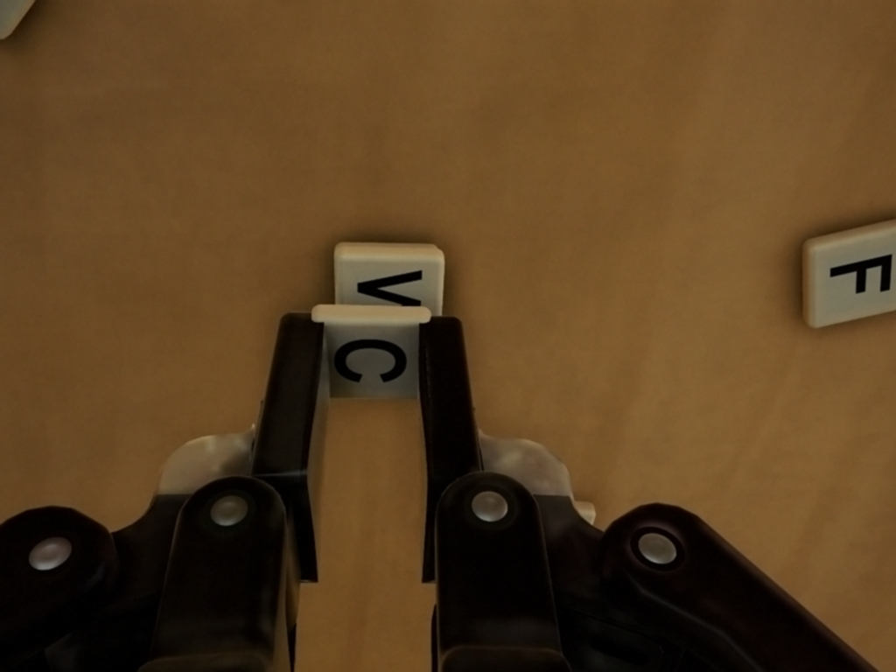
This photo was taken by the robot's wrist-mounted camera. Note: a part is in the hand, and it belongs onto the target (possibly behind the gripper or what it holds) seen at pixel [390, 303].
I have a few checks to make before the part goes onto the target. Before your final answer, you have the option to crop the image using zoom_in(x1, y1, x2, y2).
zoom_in(220, 170, 500, 450)
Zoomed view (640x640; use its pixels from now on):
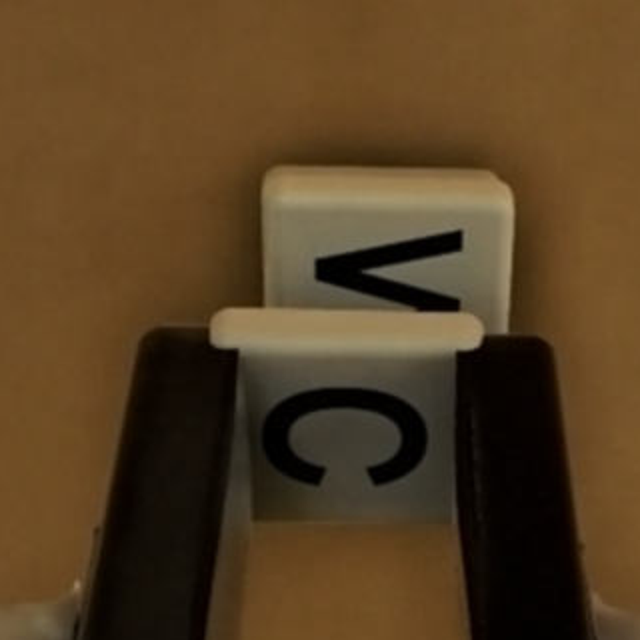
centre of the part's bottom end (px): [346, 400]
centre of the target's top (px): [390, 304]
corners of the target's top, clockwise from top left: [265, 195], [516, 200], [504, 405], [270, 402]
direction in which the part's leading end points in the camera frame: [-0.05, -0.70, 0.71]
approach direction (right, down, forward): [-0.05, -0.56, 0.83]
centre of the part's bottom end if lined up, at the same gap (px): [389, 402]
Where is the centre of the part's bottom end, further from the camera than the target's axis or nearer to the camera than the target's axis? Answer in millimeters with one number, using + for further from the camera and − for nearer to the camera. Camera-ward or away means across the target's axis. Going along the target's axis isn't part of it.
-0.1
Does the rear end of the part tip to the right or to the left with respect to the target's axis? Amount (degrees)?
0°
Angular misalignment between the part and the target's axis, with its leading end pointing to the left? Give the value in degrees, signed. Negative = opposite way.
0
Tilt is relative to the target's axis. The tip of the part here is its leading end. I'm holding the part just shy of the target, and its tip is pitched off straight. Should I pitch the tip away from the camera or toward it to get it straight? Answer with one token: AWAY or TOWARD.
AWAY
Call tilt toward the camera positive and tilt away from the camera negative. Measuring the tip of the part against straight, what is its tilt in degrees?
+11°
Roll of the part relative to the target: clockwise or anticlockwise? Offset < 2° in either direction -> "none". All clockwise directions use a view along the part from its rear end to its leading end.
none
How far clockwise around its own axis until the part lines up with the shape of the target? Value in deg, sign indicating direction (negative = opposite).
-1
